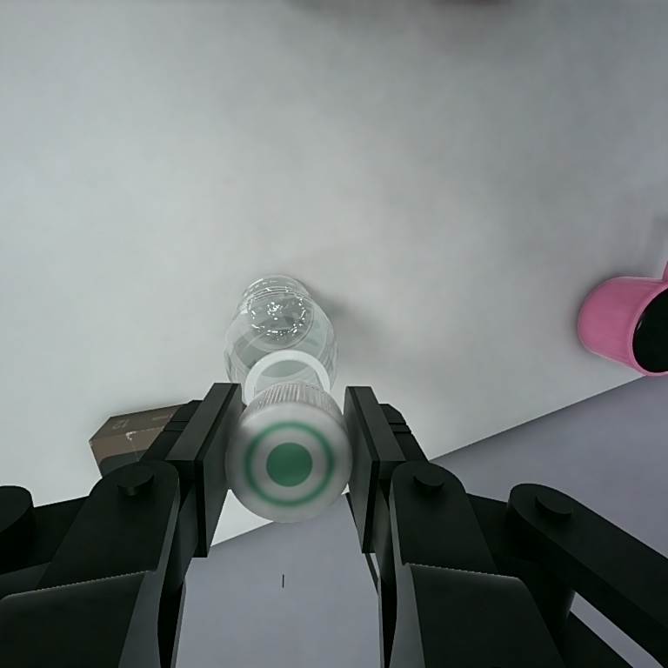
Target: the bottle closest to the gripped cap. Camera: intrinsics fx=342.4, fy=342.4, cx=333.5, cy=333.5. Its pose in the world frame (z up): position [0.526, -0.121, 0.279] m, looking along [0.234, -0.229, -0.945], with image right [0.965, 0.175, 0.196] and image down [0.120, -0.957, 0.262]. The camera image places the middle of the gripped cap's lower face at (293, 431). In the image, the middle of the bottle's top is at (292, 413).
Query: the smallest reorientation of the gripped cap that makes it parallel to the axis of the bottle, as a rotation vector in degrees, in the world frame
[8, 8, 0]
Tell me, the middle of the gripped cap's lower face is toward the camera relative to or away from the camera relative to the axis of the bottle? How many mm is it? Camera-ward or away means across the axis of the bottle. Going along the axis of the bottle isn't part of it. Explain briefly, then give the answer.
Leading end at (293, 431), bottle at (292, 413)
Gap along the axis ≈ 13.9 mm
Pushed straight on, it lands at (289, 408)
Its miss has a component of 5.4 px toward the camera
Scale that way ≈ 2.74 px/mm
Offset = 5.4 / 2.74 = 2.0 mm
Answer: toward, 2.0 mm
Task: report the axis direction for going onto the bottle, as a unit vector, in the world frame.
[0.00, 0.00, -1.00]
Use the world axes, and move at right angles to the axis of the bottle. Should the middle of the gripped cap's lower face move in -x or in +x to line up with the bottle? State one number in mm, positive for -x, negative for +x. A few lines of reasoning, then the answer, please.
Move right ≈ 0.5 mm, along [0.96, 0.29, 0.00]
Move away from the camera ≈ 2.0 mm, along [0.29, -0.96, 0.00]
x: 0.5 × 0.96 + 2.0 × 0.29 = 1.1 mm
Answer: -1.1
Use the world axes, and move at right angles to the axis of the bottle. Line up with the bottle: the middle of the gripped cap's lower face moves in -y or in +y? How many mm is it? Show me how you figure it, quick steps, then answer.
Move right ≈ 0.5 mm, along [0.96, 0.29, 0.00]
Move away from the camera ≈ 2.0 mm, along [0.29, -0.96, 0.00]
y: 0.5 × 0.29 + 2.0 × -0.96 = -1.8 mm
Answer: -y, 1.8 mm
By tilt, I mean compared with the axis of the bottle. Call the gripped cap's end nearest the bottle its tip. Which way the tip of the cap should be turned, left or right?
It should be turned to the left.
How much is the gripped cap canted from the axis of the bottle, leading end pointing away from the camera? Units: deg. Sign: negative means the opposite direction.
10
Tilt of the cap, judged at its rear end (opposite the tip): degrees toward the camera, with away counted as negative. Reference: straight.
10°
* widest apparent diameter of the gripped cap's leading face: 105 px
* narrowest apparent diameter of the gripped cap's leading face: 99 px
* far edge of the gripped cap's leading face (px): (300, 480)
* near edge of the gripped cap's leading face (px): (285, 380)
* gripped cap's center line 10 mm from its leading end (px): (291, 446)
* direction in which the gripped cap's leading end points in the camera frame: [-0.08, -0.11, 0.99]
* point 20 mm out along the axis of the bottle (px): (297, 449)
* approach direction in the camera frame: [-0.20, -0.26, 0.94]
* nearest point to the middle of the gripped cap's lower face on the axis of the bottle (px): (295, 437)
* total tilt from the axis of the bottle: 11°
